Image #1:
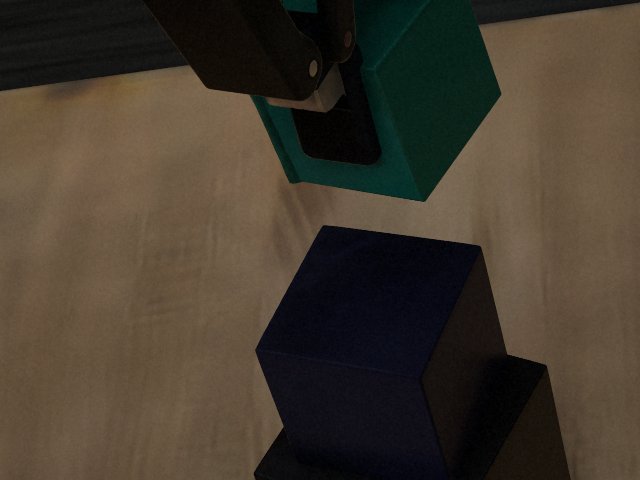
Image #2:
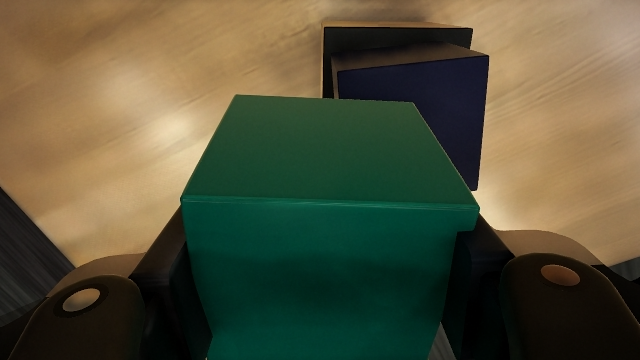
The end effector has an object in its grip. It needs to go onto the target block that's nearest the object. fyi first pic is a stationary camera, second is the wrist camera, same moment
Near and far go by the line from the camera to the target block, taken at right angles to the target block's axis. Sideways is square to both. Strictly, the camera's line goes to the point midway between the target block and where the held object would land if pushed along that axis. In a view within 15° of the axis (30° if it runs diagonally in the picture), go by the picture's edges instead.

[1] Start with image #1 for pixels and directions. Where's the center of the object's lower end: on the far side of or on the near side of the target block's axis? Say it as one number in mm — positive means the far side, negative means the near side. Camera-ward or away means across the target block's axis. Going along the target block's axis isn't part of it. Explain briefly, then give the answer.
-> Image #1: leading end at (394, 138), target block at (368, 296)
Image #2: leading end at (321, 176), target block at (412, 135)
Let g be the gap along the axis, d the offset away from image #1's camera, and s the offset to the right in image #1
s ≈ 18.7 mm
In image #1 it looks 39.3 mm out along the axis: 0.71 g + 0.7 d - 0.02 s = 39.3
In image #2 it looks -26.2 mm across the axis (right is positive): -1.0 d + 0.03 s = -26.2
Solving: g = 29.5 mm, d = 26.8 mm
=> 26.8
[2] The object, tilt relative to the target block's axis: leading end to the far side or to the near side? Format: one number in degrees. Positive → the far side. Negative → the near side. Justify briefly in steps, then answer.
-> If it were straight, the object would be seen about 50° from end-on
It's seen about 54° from end-on
Its rear end leans 54 - 50 = 4° to the far side, so its leading end points to the near side
=> -4
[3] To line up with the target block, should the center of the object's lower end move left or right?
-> left
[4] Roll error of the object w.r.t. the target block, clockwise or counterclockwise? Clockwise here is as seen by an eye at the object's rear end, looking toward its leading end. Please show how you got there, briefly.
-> Across its leading end, its midline runs from (328, 129) to (464, 148)
Matched to the target block, that would run from (322, 137) to (469, 140)
So it's rolled about 9° clockwise
=> clockwise
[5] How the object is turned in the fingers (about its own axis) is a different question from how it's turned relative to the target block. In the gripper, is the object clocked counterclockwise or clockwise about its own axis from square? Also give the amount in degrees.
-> 7° clockwise
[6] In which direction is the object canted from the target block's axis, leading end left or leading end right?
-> right
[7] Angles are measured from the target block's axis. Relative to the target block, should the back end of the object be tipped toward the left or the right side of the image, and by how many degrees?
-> Toward the right side, 5 degrees
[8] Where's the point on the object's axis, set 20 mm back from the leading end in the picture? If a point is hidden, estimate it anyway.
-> (372, 82)
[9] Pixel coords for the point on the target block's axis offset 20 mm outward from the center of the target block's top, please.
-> (353, 245)
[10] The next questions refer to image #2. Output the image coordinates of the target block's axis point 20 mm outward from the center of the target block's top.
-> (429, 157)
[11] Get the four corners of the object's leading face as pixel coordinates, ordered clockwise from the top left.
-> (233, 93), (416, 101), (389, 240), (243, 236)
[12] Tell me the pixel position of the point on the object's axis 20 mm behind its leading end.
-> (322, 220)
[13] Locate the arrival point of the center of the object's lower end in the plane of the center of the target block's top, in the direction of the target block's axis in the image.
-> (319, 141)
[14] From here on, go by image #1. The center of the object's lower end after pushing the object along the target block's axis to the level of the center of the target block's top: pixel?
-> (414, 214)
